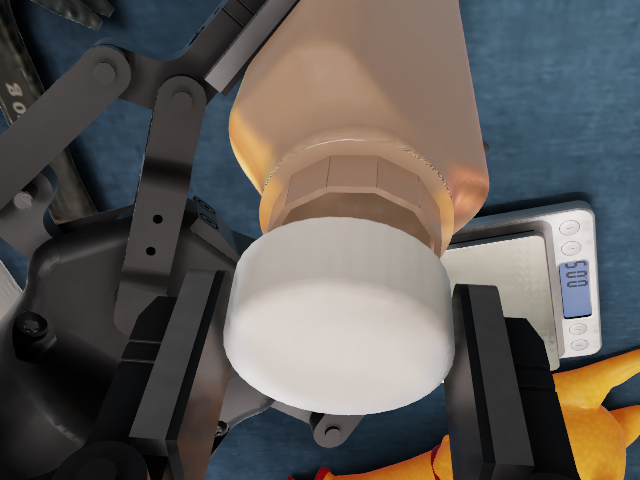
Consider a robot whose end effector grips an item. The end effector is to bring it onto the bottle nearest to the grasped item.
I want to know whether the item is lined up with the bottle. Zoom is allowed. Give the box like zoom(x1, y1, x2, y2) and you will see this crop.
zoom(120, 90, 510, 480)
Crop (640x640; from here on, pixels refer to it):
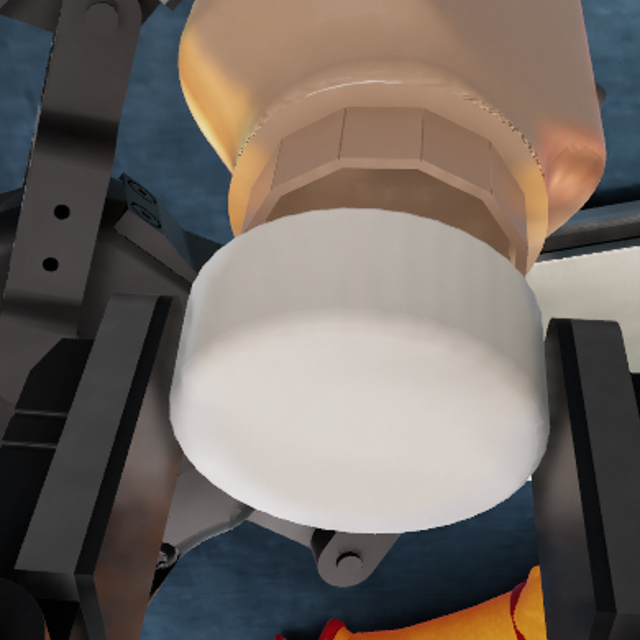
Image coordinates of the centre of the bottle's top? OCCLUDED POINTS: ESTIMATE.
[382, 273]
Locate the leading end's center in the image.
[364, 329]
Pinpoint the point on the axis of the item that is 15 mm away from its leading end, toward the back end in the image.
[356, 441]
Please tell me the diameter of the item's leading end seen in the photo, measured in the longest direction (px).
354 px
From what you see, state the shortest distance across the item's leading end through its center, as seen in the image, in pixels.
222 px
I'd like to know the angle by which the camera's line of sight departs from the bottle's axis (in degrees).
42 degrees
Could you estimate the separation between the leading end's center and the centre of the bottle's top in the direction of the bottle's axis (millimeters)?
9.7 mm
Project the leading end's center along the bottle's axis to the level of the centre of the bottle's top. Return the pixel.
[369, 273]
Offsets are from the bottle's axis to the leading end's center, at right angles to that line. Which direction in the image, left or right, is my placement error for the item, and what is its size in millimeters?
Left, 1.6 mm
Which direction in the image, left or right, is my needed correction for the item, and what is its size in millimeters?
Right, 1.6 mm
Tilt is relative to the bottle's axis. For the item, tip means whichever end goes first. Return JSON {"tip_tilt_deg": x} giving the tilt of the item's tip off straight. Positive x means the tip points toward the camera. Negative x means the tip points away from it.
{"tip_tilt_deg": 7}
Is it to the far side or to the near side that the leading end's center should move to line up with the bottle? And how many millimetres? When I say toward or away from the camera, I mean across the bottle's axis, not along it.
Near side, 0.2 mm
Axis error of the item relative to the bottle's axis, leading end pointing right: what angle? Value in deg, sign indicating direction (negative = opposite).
-1
